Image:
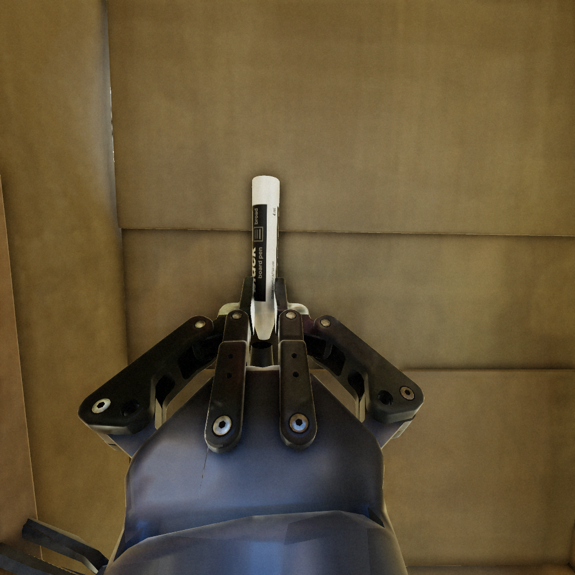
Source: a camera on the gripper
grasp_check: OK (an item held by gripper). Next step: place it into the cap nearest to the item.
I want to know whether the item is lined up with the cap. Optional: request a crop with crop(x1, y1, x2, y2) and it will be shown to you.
crop(210, 250, 310, 350)
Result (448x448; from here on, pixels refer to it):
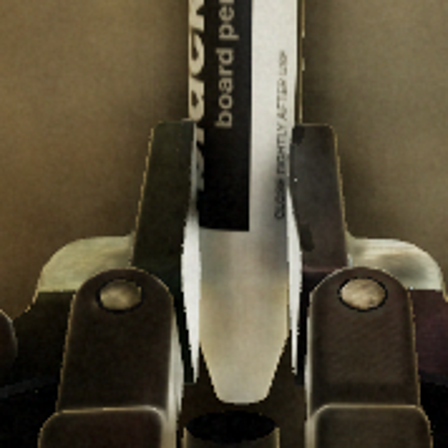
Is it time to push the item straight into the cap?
Not yet. Move the item 2 mm to the left and 2 mm toward the viewer. Then slide it straight in.
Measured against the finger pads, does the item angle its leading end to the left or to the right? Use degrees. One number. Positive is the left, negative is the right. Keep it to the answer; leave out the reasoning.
+1
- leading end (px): x=241, y=395
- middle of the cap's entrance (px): x=231, y=428
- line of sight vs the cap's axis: 70°
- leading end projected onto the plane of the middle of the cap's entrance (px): x=241, y=422
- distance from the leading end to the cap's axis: 3 mm
